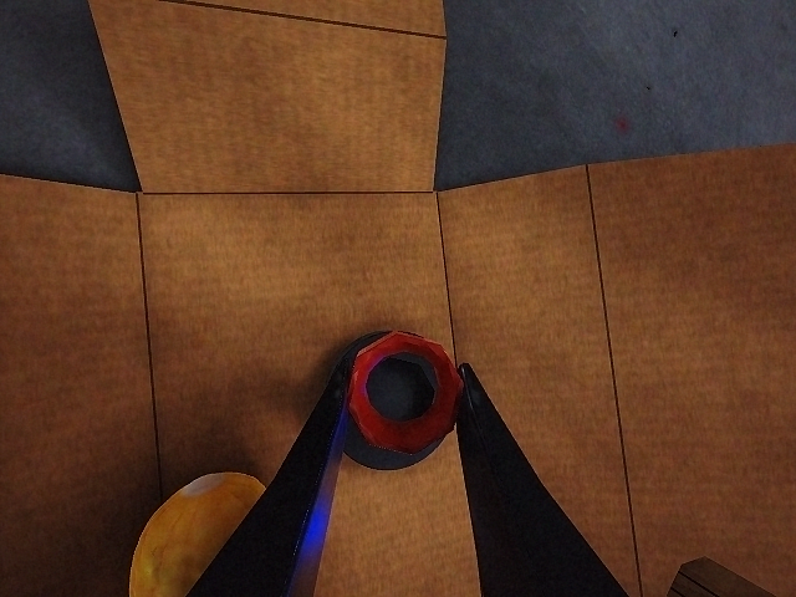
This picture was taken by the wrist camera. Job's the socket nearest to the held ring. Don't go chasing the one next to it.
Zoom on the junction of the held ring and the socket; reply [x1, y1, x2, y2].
[270, 240, 500, 470]
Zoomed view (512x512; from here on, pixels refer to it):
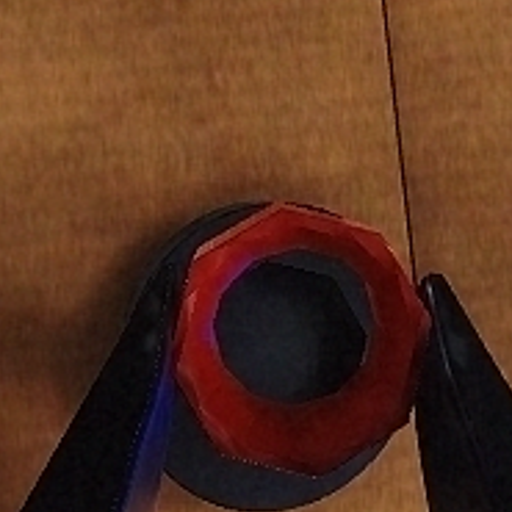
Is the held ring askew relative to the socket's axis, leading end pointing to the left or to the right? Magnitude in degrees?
13° right
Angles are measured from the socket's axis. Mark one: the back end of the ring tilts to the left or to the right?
left
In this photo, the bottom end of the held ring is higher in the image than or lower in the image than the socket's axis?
higher
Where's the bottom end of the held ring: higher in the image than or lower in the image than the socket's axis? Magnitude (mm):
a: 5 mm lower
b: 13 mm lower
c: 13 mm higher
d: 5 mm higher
c
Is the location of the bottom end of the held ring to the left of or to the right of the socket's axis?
left
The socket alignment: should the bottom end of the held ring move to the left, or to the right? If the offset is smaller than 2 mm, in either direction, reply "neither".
right
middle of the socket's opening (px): (279,355)
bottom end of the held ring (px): (292,318)
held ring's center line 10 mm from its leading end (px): (297,333)
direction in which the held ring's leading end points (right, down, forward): [-0.06, 0.04, 1.00]
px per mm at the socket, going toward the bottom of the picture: 5.4
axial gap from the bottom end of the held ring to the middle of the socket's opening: 31 mm
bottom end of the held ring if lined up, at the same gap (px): (336,403)
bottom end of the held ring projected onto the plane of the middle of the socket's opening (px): (244,287)
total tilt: 13°
